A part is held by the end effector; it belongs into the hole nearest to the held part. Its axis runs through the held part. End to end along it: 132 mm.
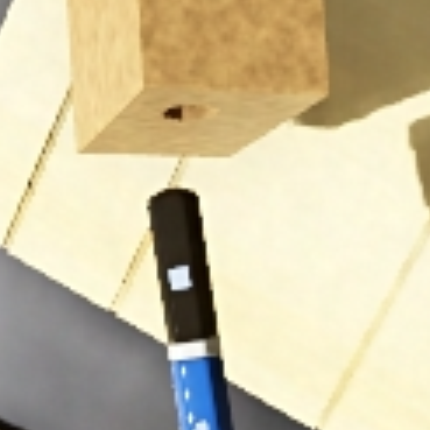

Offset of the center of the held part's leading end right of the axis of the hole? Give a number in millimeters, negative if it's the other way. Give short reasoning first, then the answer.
Leading end at [171, 188], hole at [190, 112]
Gap along the axis ≈ 11.6 mm
Pushed straight in, it lands at [166, 112]
Its miss has a component of 24.0 px left
Scale that way ≈ 6.64 px/mm
Offset = 24.0 / 6.64 = 3.6 mm
So: -3.6
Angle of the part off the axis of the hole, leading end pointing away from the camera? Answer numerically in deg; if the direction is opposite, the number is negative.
-5
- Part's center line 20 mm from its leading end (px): [190, 320]
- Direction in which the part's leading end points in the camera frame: [-0.15, -0.99, -0.07]
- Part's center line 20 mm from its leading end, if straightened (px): [179, 321]
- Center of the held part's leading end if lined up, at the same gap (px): [195, 188]
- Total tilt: 7°
